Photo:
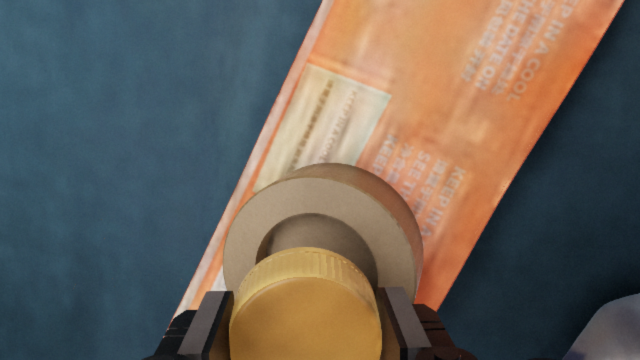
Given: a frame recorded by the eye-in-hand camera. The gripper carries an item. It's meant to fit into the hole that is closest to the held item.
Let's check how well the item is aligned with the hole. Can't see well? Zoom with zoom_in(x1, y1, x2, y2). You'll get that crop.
zoom_in(190, 90, 460, 360)
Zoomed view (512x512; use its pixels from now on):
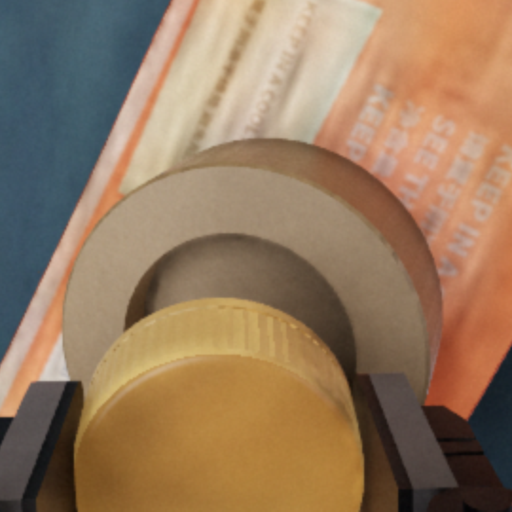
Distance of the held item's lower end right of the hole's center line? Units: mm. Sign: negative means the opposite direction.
5.0
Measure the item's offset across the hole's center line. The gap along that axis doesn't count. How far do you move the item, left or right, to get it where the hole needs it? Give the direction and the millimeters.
5.0 mm left
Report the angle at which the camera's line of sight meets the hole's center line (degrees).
26
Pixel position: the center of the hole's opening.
[236, 350]
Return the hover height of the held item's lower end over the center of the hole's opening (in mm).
27.9
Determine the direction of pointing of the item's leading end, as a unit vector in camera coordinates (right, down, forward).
[-0.02, -0.29, 0.96]
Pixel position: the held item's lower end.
[219, 420]
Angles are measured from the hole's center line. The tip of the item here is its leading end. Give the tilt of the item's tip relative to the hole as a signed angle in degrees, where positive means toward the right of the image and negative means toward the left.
-16°
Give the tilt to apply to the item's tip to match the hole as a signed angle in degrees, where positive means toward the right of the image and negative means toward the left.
+16°
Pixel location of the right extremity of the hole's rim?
[356, 361]
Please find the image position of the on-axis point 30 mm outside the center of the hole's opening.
[182, 421]
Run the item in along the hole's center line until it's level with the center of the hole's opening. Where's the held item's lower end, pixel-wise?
[264, 354]
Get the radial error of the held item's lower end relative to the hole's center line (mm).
5.0
